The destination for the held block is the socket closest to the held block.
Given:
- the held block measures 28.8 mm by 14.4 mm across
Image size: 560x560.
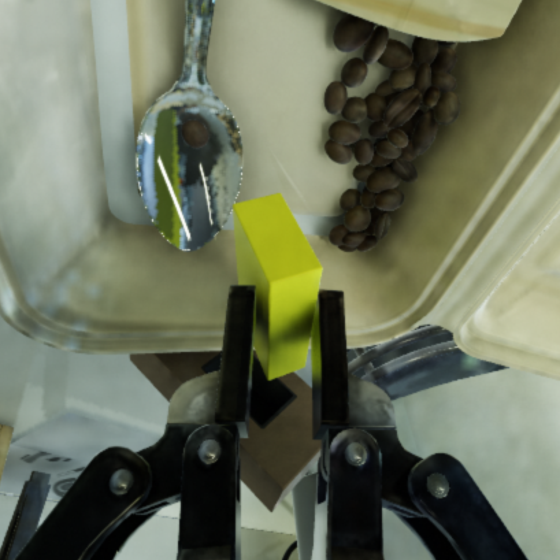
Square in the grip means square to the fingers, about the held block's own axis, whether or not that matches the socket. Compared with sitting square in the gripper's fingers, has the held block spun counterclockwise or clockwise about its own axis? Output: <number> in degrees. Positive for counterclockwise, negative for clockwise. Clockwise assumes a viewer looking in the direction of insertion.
23
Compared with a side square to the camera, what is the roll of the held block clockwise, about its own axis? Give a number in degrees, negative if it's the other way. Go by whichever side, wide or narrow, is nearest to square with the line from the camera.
-23
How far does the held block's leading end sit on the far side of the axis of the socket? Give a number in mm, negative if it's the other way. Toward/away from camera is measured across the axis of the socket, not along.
2.6
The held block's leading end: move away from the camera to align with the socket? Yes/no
No
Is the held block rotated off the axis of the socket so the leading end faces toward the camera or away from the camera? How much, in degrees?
7 deg away
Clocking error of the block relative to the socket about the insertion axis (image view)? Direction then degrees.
CW 24 deg
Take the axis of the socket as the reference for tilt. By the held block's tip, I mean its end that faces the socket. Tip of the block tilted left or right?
Right
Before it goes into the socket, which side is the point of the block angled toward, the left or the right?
It's angled toward the right.
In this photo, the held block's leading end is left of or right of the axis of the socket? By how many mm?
4.6 mm right
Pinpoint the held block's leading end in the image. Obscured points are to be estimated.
x=271, y=340
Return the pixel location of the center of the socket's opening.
x=249, y=382
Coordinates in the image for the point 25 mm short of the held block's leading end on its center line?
x=273, y=303
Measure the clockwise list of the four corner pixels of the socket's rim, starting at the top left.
x=204, y=368, x=238, y=343, x=293, y=395, x=261, y=426
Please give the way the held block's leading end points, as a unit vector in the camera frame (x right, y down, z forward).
[-0.07, 0.58, 0.81]
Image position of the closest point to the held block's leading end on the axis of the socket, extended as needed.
x=258, y=343
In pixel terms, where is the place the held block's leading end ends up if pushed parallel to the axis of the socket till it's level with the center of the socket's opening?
x=261, y=379
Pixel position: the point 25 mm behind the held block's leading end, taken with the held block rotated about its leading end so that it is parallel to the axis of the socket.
x=283, y=297
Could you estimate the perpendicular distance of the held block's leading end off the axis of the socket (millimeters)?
5.3
